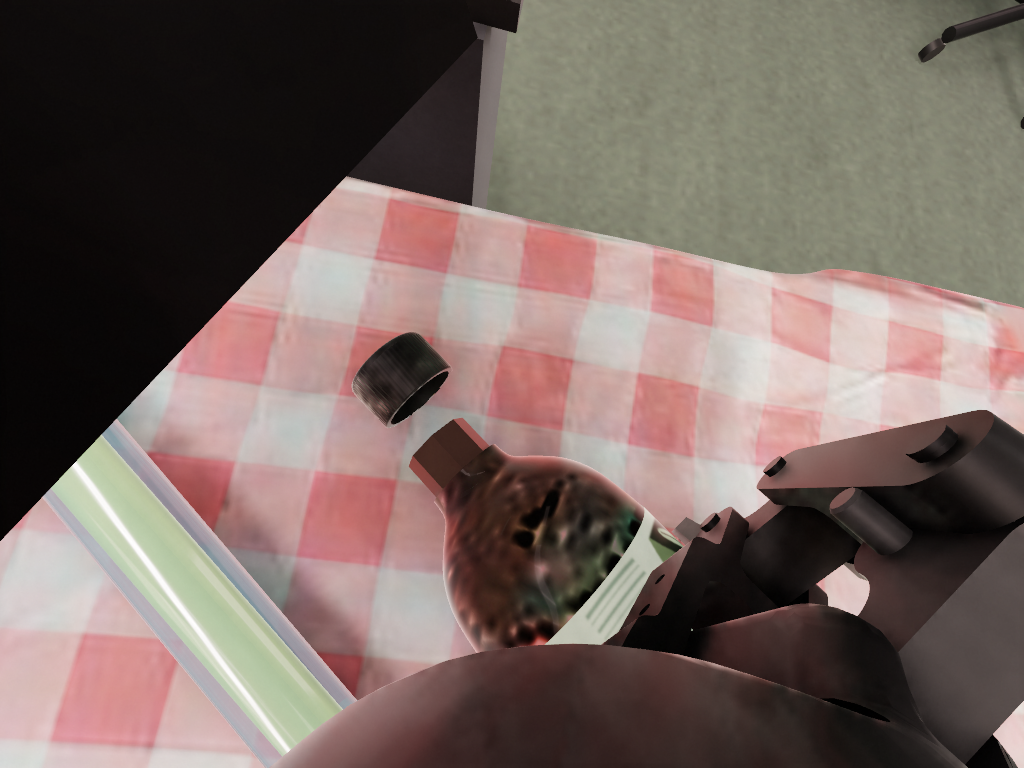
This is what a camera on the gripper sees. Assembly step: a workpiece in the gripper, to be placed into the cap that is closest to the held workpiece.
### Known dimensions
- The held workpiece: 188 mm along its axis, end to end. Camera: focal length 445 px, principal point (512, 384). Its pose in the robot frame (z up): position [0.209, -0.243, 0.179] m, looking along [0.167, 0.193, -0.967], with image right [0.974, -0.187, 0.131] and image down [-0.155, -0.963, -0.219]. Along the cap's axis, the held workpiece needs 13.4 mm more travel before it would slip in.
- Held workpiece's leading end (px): (435, 441)
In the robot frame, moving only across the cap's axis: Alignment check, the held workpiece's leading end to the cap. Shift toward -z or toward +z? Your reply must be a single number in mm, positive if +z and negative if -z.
+4.4
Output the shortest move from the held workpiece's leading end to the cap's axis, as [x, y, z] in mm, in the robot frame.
[4.9, 3.3, 4.4]
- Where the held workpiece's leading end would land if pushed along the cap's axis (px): (408, 412)
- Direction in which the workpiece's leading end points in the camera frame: [-0.70, -0.69, 0.18]
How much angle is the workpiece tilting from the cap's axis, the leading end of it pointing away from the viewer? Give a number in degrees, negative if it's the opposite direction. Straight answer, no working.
+6.4
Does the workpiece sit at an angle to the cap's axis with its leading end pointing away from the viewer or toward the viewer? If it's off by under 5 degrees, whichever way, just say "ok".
Away
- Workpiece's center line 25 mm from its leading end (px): (488, 497)
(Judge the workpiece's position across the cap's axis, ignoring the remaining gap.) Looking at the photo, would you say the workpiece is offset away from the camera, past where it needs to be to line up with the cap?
Yes
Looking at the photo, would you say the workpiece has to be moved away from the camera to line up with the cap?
No
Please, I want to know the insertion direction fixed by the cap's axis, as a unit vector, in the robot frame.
[-0.56, 0.83, 0.00]
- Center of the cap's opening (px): (420, 397)
